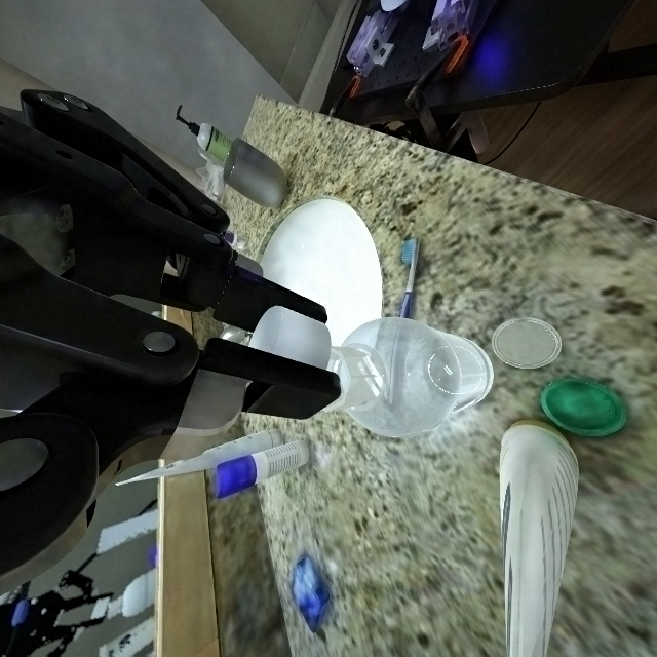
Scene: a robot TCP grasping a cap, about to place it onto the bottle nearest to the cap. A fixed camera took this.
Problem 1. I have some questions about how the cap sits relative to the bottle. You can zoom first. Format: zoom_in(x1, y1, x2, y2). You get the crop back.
zoom_in(230, 300, 400, 470)
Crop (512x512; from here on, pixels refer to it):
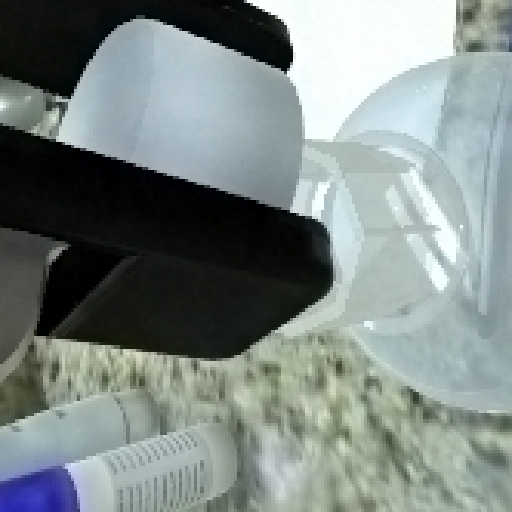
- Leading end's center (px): x=234, y=177
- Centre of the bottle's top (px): x=286, y=234
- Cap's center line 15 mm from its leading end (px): x=120, y=142
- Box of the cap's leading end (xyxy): [177, 67, 305, 299]
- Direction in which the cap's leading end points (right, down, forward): [0.80, 0.33, 0.51]
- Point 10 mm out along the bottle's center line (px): x=221, y=237
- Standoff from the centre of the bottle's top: 4.3 mm
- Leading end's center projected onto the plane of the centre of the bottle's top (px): x=259, y=178
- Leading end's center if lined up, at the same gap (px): x=260, y=235
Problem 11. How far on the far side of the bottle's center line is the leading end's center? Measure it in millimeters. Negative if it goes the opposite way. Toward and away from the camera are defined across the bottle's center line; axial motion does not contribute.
4.9
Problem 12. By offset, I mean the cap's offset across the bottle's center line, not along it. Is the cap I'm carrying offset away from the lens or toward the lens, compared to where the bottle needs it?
It's offset away from the lens.
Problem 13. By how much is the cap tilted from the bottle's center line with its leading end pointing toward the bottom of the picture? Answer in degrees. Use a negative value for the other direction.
13
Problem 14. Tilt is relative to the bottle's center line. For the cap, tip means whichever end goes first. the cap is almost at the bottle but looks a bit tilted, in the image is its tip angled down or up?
its tip is angled down.
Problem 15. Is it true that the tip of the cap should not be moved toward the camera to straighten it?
Yes
